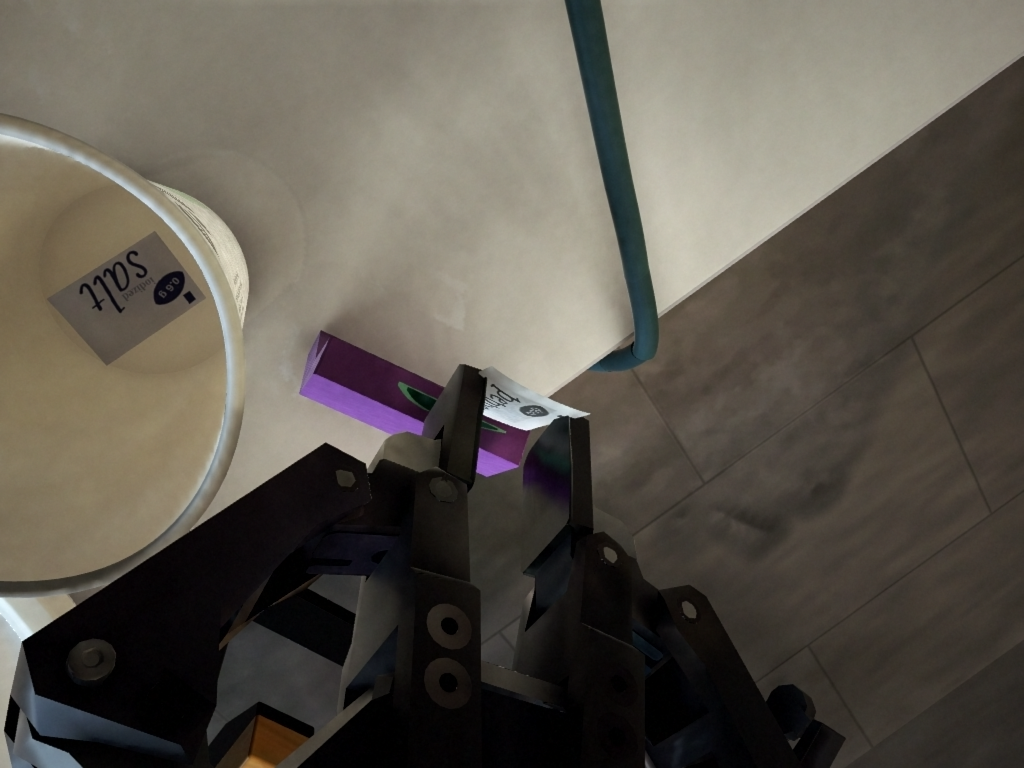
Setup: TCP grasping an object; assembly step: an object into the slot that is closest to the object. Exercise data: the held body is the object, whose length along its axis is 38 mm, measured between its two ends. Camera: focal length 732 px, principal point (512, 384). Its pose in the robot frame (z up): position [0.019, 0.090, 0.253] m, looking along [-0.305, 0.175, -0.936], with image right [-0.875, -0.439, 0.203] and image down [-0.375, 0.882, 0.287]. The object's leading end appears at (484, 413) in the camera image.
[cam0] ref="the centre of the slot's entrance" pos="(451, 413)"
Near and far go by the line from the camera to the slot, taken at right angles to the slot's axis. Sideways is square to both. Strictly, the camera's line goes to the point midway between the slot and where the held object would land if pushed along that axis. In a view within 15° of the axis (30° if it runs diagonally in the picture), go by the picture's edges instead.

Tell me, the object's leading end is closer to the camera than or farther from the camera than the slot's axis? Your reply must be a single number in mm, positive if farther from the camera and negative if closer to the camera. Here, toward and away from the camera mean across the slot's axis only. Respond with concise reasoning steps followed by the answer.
Leading end at (484, 413), slot at (451, 413)
Gap along the axis ≈ 2.6 mm
Pushed straight in, it lands at (480, 415)
Its miss has a component of 24.8 px farther from the camera
Scale that way ≈ 3.32 px/mm
Offset = 24.8 / 3.32 = 7.5 mm
=> 7.5
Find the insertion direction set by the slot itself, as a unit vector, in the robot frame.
[0.00, 0.54, -0.84]
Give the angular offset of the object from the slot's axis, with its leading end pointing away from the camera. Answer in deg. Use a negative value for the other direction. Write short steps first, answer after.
If it were straight, the object would be seen about 25° from end-on
It's seen about 22° from end-on
Its rear end leans 25 - 22 = 3° closer to the camera, so its leading end points farther from the camera
=> 3
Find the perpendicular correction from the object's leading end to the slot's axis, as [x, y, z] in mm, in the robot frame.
[8.1, 2.4, 1.5]
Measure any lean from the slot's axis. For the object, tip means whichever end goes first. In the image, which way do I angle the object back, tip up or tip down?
Tip down
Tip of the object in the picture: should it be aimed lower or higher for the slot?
lower
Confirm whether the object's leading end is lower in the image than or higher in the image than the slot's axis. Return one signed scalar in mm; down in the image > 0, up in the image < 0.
4.2
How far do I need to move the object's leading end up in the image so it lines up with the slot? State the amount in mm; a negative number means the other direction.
4.2
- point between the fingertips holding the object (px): (507, 416)
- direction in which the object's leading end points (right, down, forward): [-0.38, 0.16, 0.91]
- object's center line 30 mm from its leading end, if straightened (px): (530, 388)
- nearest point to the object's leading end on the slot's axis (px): (454, 411)
